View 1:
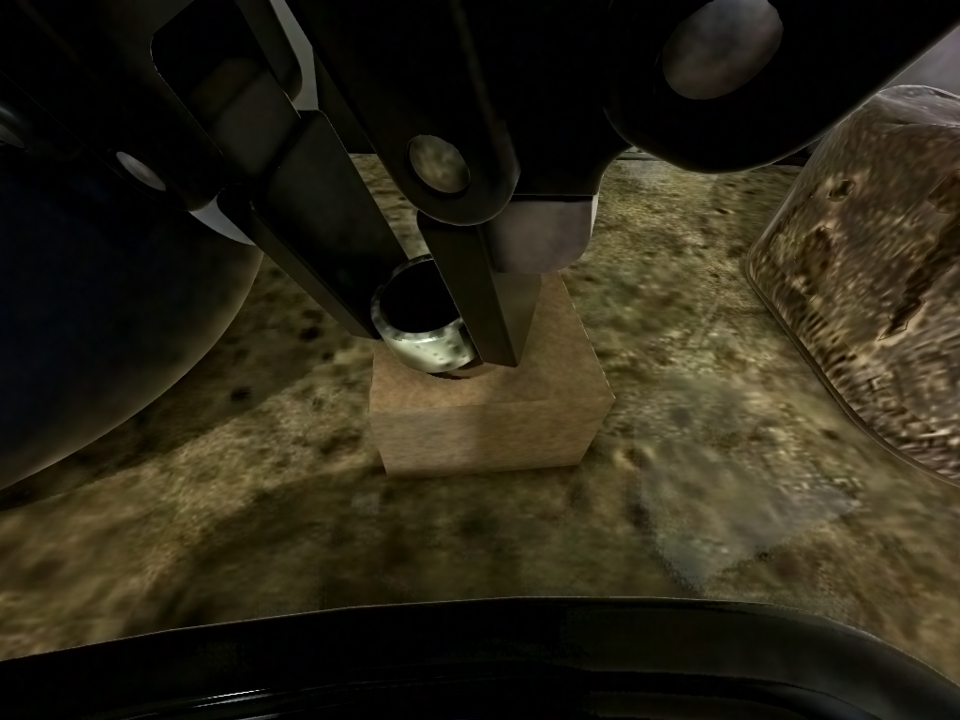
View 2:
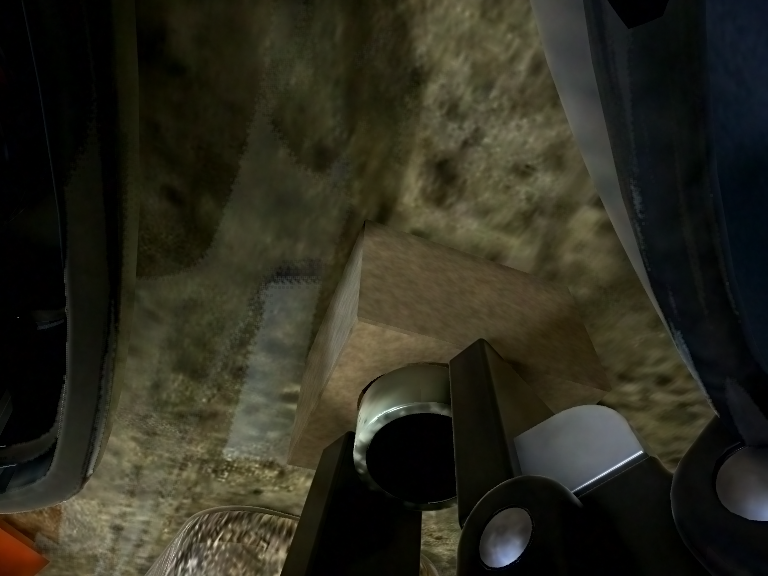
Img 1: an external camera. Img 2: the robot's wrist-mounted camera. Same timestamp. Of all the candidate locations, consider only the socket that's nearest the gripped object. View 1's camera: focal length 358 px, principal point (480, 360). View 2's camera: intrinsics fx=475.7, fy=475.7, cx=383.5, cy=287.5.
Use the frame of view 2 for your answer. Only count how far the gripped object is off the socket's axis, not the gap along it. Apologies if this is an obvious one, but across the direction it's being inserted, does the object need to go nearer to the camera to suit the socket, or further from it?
further
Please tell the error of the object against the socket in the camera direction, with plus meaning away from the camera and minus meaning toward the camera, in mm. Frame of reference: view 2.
-3.3 mm
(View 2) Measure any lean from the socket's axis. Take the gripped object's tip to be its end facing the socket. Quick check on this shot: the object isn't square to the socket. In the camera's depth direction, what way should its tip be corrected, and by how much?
Toward the camera, 16°
